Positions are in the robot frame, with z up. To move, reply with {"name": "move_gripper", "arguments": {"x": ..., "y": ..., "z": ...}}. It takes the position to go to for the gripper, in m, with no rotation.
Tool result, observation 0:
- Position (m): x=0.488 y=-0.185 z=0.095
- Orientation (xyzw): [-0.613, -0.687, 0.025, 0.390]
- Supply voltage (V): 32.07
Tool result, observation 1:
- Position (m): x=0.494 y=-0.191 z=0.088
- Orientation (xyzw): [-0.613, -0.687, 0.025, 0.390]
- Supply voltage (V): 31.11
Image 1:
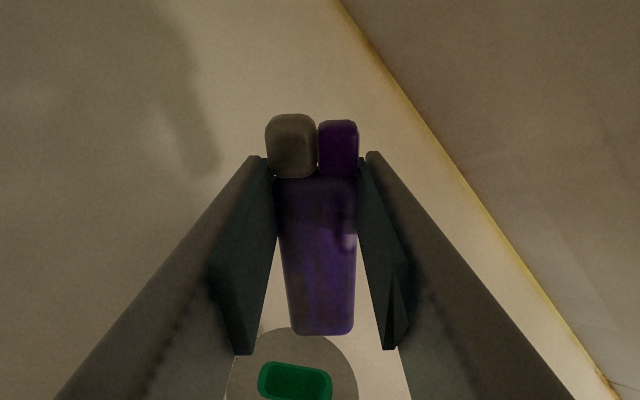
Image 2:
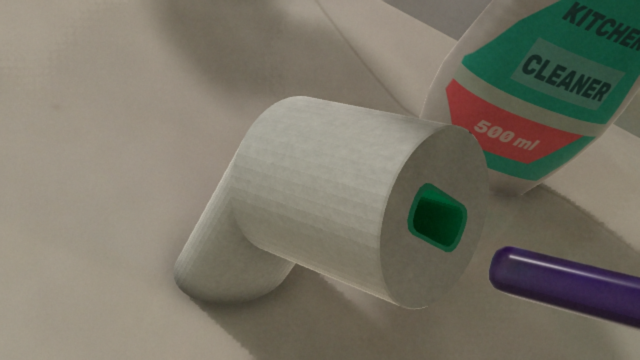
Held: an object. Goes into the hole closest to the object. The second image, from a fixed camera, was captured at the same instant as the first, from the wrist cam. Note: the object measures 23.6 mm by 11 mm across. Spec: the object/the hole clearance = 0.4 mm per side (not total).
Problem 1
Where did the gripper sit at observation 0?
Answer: x=0.488 y=-0.185 z=0.095

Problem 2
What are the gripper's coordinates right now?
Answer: x=0.494 y=-0.191 z=0.088

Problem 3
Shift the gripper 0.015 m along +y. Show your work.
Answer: Now at x=0.494 y=-0.191 z=0.088
Move by x=0.000 y=0.015 z=0.000
x: 0.494 + 0.000 = 0.494
y: -0.191 + 0.015 = -0.176
z: 0.088 + 0.000 = 0.088
Answer: {"name": "move_gripper", "arguments": {"x": 0.494, "y": -0.176, "z": 0.088}}
